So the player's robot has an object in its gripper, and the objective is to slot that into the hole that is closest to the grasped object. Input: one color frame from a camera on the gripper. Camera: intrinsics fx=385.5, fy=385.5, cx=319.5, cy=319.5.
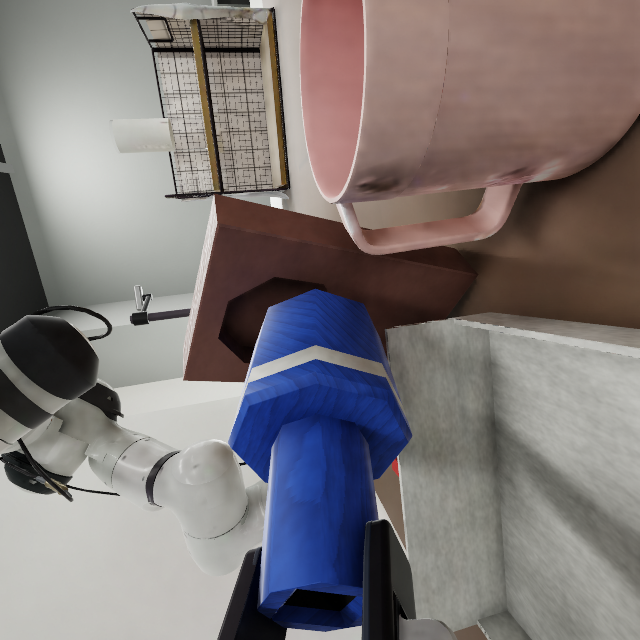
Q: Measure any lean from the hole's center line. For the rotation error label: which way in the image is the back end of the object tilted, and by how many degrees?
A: Left, 11°
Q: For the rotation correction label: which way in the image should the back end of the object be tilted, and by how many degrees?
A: Right, 11°
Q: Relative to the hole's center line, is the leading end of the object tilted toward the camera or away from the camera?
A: away
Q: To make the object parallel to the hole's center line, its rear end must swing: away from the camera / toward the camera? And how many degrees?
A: away, 11 degrees
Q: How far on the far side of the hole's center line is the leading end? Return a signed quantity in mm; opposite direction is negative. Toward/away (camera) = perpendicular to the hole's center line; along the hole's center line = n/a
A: -1
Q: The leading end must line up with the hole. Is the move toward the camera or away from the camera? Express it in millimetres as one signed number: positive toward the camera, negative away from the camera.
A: -1
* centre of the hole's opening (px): [281, 326]
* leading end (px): [318, 341]
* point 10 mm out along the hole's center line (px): [284, 339]
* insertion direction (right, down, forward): [-0.24, -0.68, 0.69]
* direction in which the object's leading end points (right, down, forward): [-0.02, -0.59, 0.81]
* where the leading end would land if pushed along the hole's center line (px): [309, 316]
